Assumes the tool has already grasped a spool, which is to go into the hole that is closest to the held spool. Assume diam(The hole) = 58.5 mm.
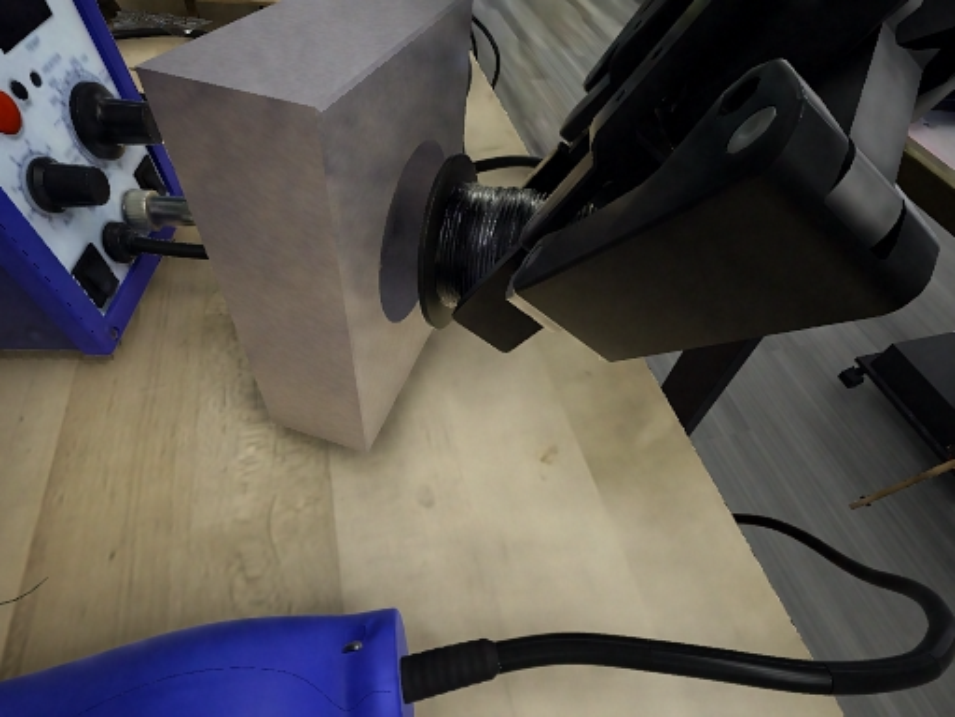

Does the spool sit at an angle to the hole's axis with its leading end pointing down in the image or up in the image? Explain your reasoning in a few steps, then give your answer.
Leading end at x=449, y=244
10 mm back along its center line: x=479, y=249
If it were straight, that would be at x=479, y=251
The difference has a component of 2.8 px up in the image
At about 3.22 px/mm, that's 2.8 / 3.22 = 0.9 mm
Its tail end leans asin(0.9 / 10) = 5° that way, so its leading end points down in the image
=> down

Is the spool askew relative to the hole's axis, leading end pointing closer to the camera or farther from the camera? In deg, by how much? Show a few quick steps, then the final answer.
If it were straight, the spool would be seen about 76° from end-on
It's seen about 72° from end-on
Its tail end leans 76 - 72 = 4° closer to the camera, so its leading end points farther from the camera
=> farther, 4 degrees

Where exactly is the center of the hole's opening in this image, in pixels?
x=416, y=235

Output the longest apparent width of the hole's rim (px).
187 px

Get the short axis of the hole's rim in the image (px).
56 px

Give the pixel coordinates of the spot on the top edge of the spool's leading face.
x=462, y=154

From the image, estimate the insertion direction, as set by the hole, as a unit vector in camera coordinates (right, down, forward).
[-0.95, -0.27, 0.13]

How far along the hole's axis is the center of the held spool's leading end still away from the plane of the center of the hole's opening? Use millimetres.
11.1 mm

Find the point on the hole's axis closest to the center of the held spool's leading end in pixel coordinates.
x=449, y=243

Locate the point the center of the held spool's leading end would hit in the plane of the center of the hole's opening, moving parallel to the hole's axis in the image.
x=417, y=236
